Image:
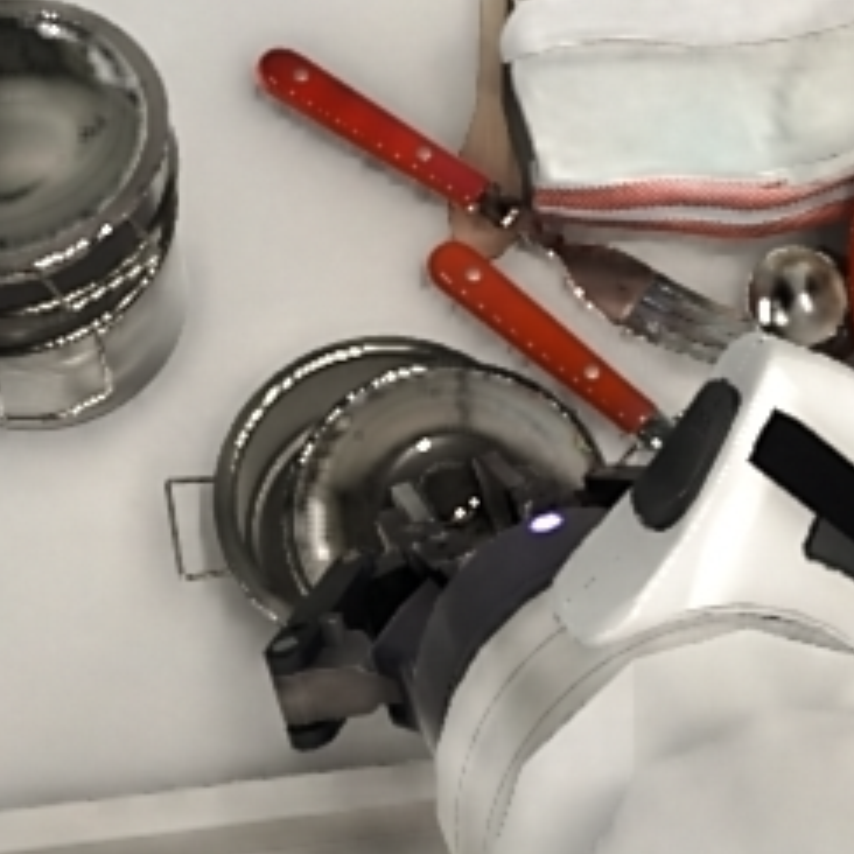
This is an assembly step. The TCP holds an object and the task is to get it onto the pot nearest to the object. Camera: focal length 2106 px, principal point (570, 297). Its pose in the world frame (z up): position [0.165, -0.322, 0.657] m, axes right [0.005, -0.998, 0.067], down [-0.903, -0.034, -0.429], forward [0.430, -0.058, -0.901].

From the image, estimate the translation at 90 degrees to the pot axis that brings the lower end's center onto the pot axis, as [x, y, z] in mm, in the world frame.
[10.0, 19.1, 0.0]

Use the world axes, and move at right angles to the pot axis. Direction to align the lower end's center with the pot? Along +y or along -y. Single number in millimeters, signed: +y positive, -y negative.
19.1

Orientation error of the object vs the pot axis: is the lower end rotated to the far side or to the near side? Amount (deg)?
1 degree to the near side

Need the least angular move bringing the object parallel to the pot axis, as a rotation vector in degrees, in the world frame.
[1, -1, 0]

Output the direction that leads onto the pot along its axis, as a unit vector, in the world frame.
[0.00, 0.00, -1.00]

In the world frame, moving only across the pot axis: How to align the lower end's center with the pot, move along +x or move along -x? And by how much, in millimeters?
10.0 mm +x

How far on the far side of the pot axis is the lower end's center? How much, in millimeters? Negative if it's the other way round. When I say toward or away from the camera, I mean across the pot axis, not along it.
-10.6

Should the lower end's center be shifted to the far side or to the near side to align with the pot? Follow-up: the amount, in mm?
10.6 mm to the far side

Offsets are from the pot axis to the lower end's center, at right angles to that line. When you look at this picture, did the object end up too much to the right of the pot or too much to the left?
right

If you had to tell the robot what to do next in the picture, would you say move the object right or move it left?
I'd say move it left.
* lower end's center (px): (450, 513)
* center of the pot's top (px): (385, 489)
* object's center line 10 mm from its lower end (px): (450, 500)
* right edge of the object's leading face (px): (615, 511)
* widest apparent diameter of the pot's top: 344 px
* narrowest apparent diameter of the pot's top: 318 px
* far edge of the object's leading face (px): (449, 362)
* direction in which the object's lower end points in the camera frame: [-0.05, 0.44, 0.90]
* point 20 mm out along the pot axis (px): (384, 465)
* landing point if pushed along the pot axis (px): (449, 523)
